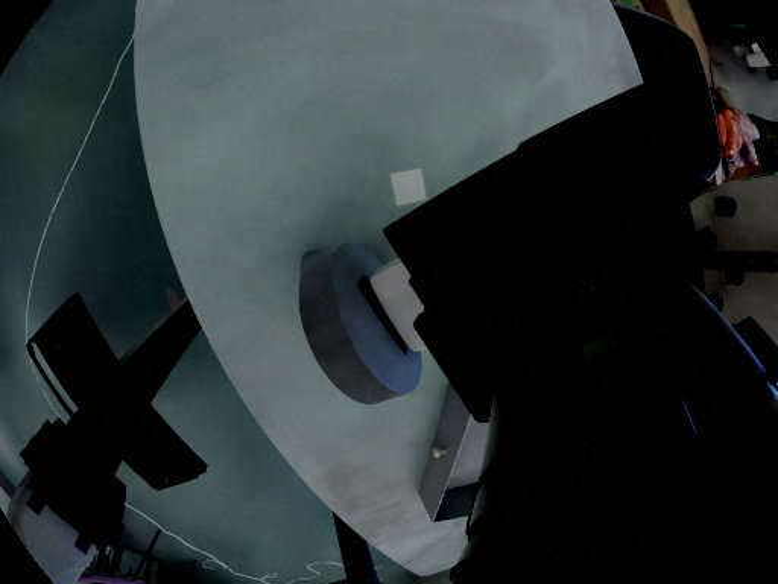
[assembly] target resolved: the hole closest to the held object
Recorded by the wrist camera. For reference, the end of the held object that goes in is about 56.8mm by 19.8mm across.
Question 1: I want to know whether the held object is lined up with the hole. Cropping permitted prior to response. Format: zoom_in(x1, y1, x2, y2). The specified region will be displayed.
zoom_in(330, 220, 490, 380)
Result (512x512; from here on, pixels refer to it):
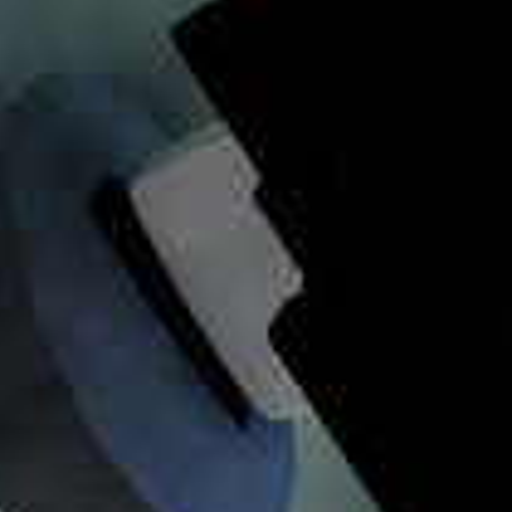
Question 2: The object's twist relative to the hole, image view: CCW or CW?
CW
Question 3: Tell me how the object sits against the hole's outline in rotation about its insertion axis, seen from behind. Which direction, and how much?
Clockwise, 9 degrees
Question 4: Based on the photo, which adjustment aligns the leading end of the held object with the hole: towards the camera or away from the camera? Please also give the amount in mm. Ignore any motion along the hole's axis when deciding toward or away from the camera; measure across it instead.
Hard to tell from this view: probably between 5.0 mm towards and 6.0 mm away. A closer look or another angle would help.
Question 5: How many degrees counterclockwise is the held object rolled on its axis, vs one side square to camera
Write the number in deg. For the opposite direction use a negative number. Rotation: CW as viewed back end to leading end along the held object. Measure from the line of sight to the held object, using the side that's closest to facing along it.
17
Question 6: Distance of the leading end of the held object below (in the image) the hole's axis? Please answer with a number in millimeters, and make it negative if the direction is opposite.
0.3
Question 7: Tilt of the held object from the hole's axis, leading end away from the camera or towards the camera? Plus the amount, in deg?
Away, 1°
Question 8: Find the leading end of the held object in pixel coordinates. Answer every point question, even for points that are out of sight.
(199, 294)
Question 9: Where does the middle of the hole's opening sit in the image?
(176, 302)
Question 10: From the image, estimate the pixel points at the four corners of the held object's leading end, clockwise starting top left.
(145, 170), (267, 375), (253, 420), (119, 200)
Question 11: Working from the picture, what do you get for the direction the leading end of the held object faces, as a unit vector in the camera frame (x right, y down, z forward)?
[-0.84, 0.41, 0.36]
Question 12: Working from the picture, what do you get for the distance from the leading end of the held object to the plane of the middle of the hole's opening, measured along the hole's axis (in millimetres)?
4.3 mm
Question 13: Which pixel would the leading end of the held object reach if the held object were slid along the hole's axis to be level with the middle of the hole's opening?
(180, 302)
